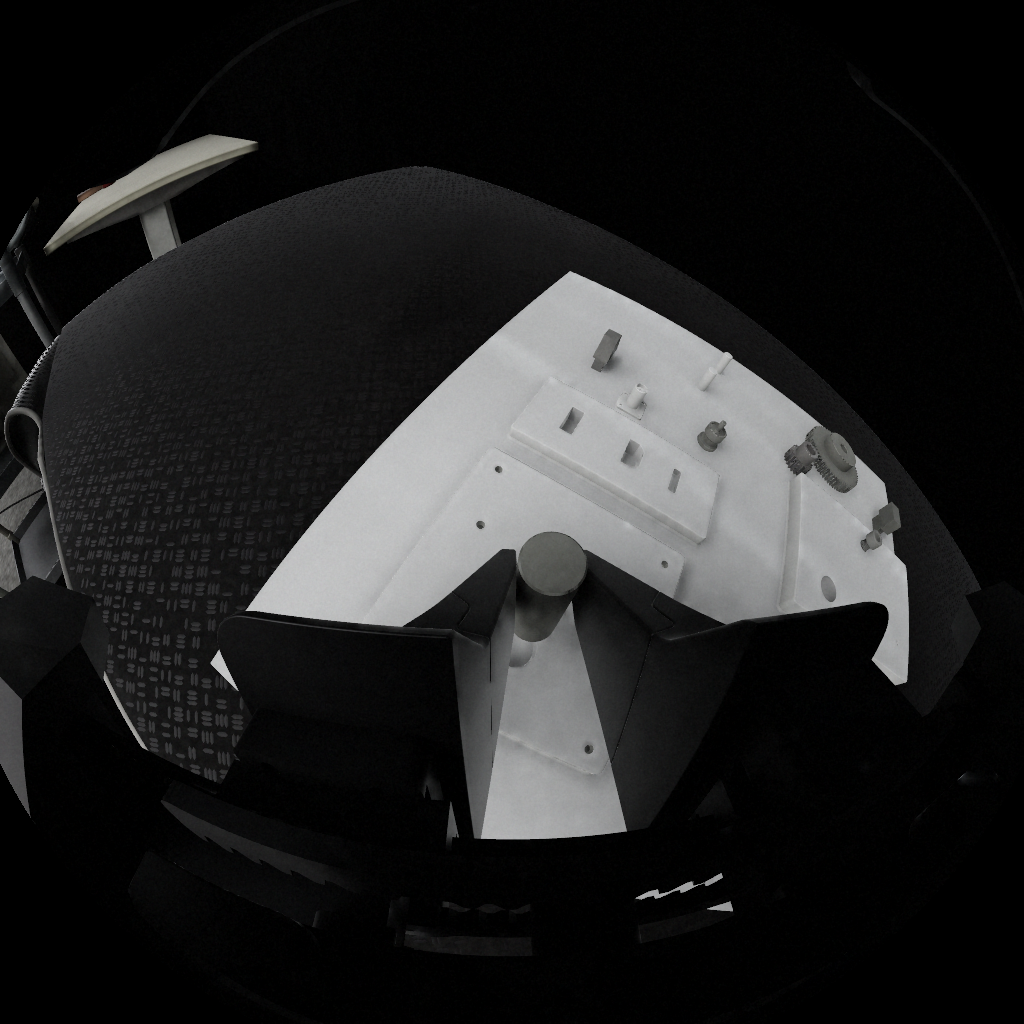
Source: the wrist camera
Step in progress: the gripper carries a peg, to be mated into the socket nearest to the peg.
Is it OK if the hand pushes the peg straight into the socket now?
Not yet. Tilt the peg's back end 7° right and 3° down in the image, pivoting on its leading end. Move the peg 2 mm left and 6 mm down in the image. Then push it straight in.
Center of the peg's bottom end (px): (532, 619)
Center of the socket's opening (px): (515, 645)
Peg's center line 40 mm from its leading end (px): (548, 577)
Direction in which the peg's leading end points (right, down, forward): [-0.05, 0.51, 0.86]
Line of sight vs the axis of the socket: 14°
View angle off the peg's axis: 16°
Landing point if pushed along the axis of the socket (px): (520, 630)
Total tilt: 8°
